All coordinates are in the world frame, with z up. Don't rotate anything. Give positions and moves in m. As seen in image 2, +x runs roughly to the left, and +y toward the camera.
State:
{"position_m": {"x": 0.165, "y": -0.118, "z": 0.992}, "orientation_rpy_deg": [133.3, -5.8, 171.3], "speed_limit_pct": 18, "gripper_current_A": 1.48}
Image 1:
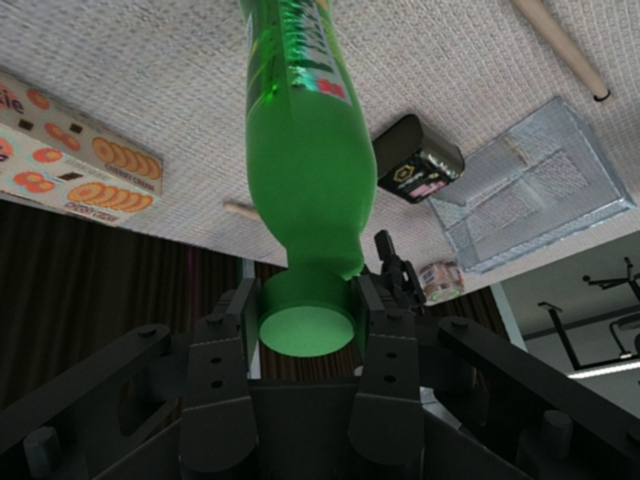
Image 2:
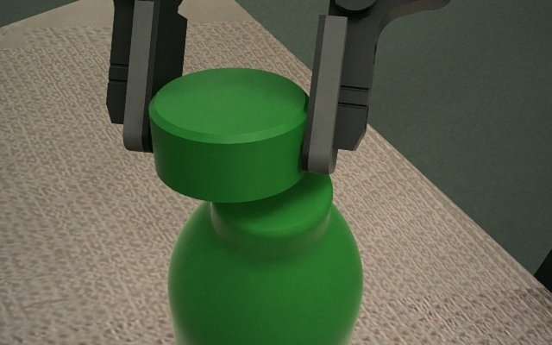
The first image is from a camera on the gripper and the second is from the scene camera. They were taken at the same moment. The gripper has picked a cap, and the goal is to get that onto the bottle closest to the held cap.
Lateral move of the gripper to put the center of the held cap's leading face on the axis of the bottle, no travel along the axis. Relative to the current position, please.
{"x": -0.011, "y": -0.001, "z": 0.000}
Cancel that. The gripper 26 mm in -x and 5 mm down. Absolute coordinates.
{"x": 0.139, "y": -0.118, "z": 0.987}
